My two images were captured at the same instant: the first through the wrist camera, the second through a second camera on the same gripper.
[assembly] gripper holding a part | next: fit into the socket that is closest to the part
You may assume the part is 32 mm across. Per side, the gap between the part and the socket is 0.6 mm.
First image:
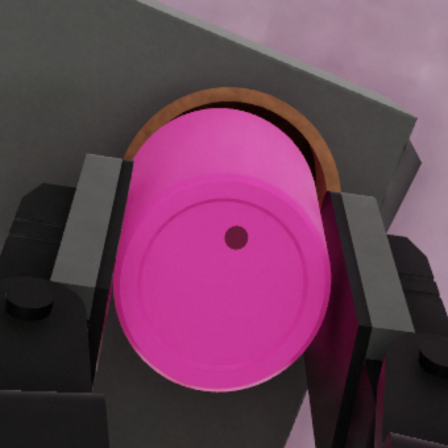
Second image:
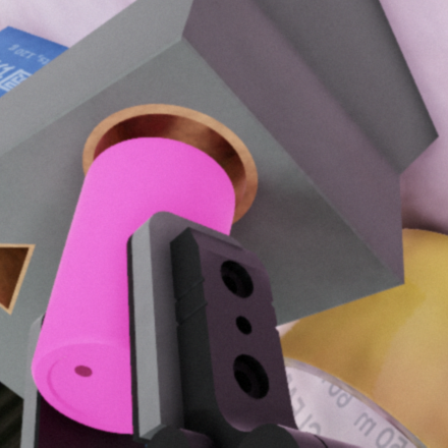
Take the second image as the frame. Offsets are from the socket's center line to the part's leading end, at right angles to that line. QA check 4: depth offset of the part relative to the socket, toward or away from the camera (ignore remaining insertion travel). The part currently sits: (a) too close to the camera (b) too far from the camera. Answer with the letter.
b
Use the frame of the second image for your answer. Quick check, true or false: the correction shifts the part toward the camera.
True
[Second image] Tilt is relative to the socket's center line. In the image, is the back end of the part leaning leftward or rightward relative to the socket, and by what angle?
Rightward, 2.1°
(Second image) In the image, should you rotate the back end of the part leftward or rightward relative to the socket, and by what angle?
Leftward, 2.1°
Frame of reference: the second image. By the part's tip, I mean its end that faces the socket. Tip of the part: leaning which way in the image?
Left
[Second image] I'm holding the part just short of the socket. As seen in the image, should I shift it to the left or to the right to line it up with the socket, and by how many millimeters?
To the right, 1 mm
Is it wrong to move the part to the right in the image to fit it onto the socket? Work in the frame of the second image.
No
